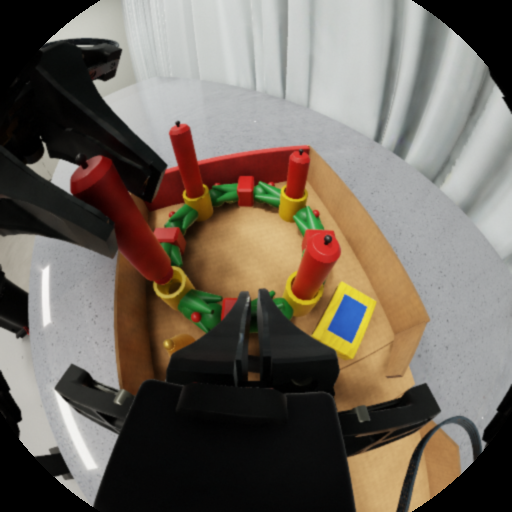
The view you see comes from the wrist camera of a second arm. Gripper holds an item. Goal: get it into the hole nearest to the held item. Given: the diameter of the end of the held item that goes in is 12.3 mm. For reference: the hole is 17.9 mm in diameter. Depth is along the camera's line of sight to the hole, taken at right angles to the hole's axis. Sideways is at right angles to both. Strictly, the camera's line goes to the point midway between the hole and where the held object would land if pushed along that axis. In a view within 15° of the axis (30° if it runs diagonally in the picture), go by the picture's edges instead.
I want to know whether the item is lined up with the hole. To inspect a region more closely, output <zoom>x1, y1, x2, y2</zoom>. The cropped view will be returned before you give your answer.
<zoom>120, 210, 250, 340</zoom>
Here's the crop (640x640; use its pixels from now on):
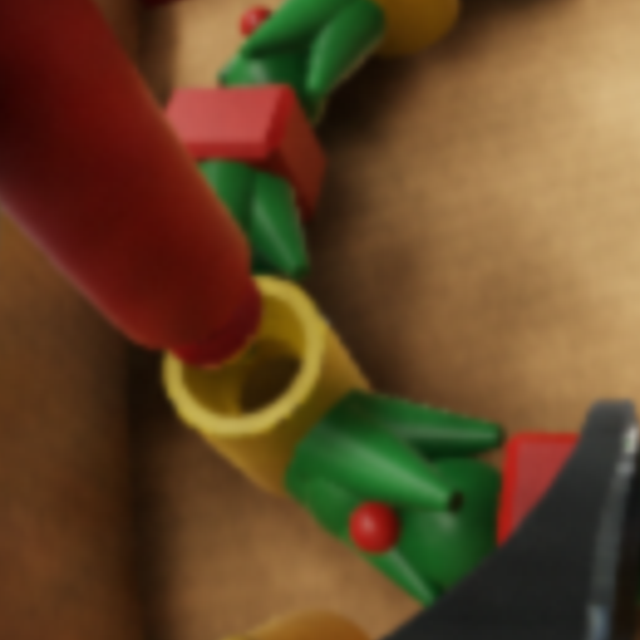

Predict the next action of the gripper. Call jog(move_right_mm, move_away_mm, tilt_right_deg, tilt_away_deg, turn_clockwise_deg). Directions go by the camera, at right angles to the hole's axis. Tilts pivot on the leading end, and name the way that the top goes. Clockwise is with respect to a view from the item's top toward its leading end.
jog(-0.1, 11.4, 1, 1, 0)
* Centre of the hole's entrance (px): (242, 352)
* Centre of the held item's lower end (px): (216, 321)
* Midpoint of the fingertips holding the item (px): (86, 7)
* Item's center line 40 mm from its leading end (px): (32, 92)
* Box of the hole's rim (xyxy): [181, 292, 306, 417]
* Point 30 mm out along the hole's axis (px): (146, 235)
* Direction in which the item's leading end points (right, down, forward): [0.01, 0.51, 0.86]
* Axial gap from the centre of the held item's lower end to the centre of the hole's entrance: 24.7 mm
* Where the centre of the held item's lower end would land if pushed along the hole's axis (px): (291, 408)
